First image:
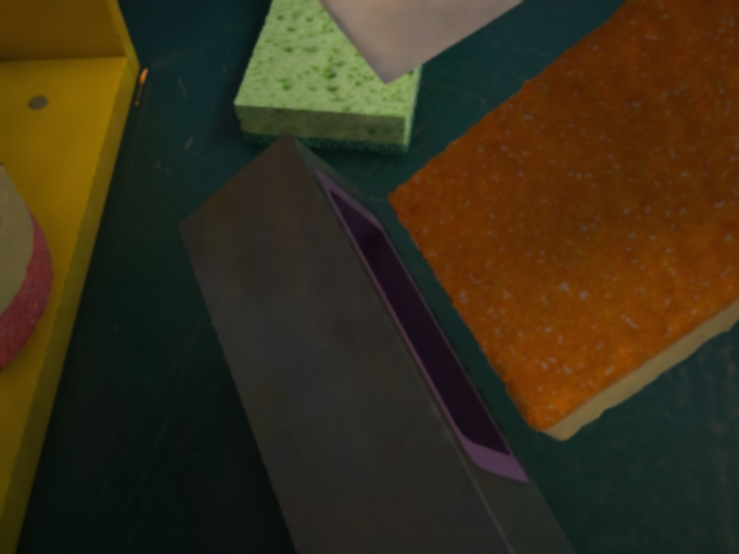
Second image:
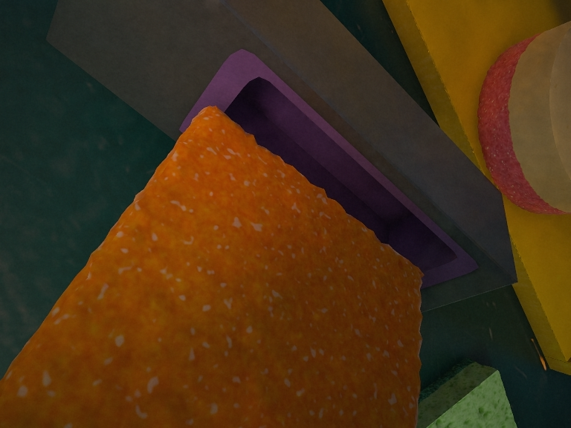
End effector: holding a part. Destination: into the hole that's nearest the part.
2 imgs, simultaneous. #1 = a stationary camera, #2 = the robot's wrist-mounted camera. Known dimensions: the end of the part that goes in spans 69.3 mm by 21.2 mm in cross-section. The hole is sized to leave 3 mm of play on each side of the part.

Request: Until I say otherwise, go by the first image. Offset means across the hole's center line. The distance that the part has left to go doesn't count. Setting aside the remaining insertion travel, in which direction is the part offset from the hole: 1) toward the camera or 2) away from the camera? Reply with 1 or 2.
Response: 1

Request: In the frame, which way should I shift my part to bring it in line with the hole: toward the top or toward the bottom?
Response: top

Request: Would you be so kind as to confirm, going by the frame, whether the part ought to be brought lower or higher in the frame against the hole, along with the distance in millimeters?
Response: Higher, 7.1 mm
